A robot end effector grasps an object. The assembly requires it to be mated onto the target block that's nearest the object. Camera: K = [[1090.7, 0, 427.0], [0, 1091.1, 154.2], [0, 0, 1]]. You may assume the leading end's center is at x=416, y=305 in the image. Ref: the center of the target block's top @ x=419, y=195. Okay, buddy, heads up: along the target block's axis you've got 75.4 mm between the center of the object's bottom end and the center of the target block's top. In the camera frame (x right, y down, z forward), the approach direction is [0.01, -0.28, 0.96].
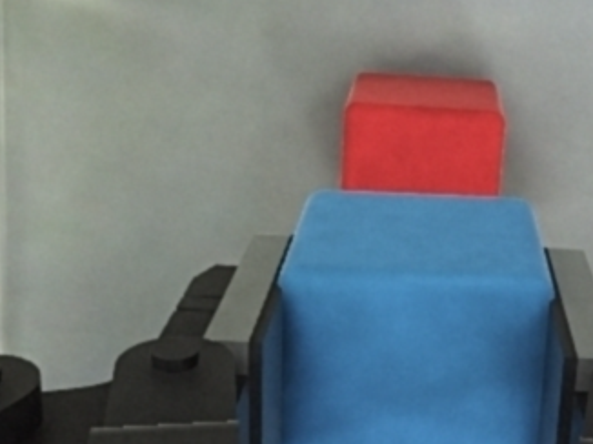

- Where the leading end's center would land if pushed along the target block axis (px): x=421, y=164

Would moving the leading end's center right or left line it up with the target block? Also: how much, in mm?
0 mm

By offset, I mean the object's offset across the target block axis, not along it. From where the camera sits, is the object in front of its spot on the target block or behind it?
in front

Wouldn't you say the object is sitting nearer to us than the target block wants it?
Yes

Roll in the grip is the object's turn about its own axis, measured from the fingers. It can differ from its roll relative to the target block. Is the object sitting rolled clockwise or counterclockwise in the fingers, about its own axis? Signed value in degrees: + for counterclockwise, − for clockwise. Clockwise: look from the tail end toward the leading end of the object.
0
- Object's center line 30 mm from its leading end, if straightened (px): x=412, y=400
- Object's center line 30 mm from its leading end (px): x=411, y=399
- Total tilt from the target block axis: 0°
